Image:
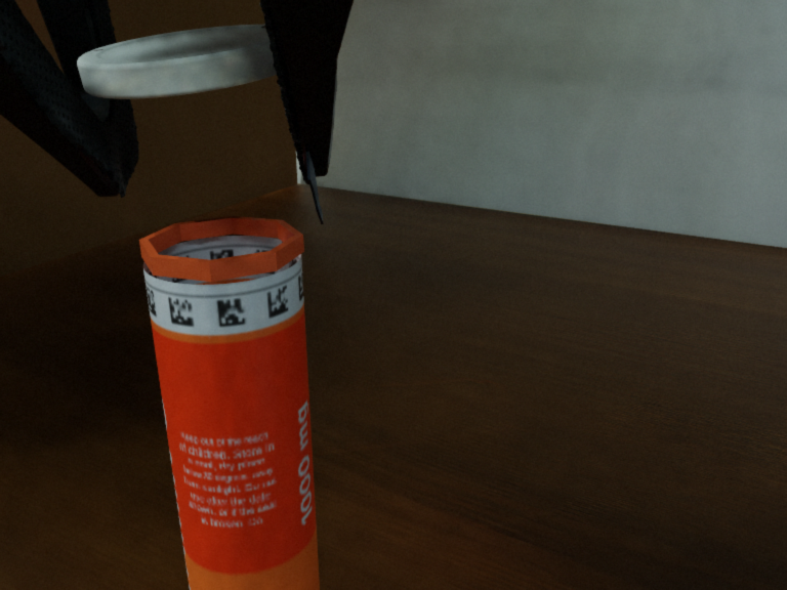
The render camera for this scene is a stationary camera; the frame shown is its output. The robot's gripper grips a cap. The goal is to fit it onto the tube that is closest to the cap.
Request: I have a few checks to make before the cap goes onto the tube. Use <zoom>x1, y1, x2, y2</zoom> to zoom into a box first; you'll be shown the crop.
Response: <zoom>10, 0, 400, 390</zoom>
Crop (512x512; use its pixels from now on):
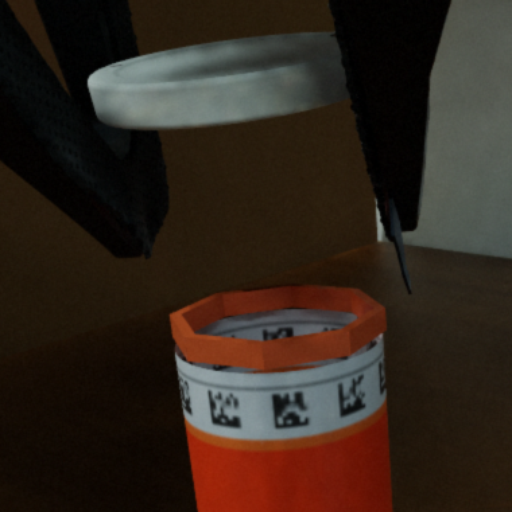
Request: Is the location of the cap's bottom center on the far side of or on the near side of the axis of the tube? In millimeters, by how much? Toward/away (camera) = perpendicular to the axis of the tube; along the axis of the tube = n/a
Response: Near side, 1.2 mm
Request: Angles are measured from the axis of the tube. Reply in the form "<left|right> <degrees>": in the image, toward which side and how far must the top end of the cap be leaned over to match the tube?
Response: right 6
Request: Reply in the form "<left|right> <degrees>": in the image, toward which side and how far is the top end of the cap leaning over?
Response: left 6
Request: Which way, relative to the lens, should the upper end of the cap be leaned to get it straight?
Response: Away from the lens
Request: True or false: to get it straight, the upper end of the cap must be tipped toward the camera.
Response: False
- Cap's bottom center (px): (242, 97)
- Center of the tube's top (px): (278, 310)
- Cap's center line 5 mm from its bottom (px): (233, 54)
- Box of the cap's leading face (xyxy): [98, 69, 379, 131]
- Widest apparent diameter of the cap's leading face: 285 px
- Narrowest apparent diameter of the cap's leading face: 47 px
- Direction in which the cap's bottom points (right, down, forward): [0.10, 0.88, 0.46]
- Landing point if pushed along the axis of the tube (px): (264, 314)
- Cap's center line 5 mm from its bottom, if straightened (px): (237, 54)
